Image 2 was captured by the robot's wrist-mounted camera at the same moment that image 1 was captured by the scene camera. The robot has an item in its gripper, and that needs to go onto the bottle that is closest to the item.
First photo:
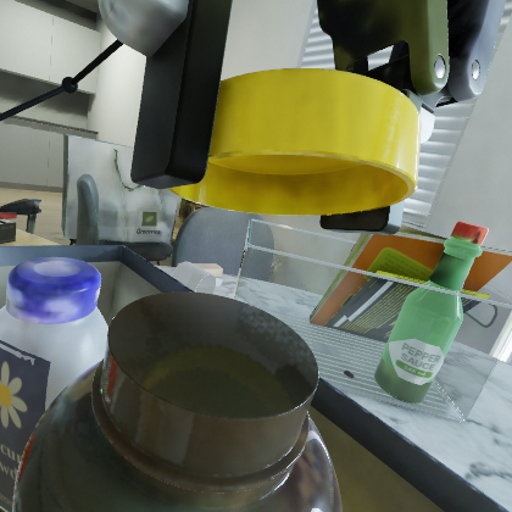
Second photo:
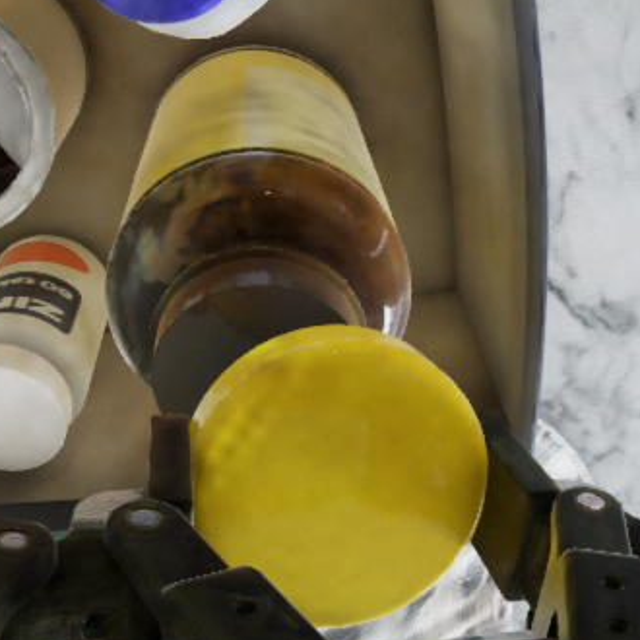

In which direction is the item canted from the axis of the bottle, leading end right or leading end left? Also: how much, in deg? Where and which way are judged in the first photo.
right, 9.5°
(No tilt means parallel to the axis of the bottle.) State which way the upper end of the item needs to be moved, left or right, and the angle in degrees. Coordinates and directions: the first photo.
Right, 9.5 degrees
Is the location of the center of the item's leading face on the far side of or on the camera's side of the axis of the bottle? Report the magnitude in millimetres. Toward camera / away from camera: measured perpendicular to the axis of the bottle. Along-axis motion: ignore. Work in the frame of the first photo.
far side, 12.3 mm
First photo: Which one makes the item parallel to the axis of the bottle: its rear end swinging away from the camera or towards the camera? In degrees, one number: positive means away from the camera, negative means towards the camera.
-18.6
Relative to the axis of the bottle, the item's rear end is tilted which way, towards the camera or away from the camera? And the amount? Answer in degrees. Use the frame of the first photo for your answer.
away, 18.6°
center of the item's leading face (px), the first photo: [279, 194]
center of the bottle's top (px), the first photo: [215, 336]
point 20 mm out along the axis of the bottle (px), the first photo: [234, 258]
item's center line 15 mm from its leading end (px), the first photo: [283, 134]
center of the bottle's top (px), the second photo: [259, 382]
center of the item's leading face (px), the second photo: [327, 467]
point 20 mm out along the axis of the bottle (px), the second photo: [259, 437]
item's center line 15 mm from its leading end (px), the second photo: [341, 498]
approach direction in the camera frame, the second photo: [0.09, -0.56, 0.82]
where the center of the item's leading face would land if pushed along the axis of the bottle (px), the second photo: [317, 365]
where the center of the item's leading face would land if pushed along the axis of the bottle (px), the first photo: [246, 320]
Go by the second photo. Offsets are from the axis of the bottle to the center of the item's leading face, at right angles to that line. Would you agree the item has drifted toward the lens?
Yes
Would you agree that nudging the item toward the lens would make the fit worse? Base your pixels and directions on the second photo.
Yes
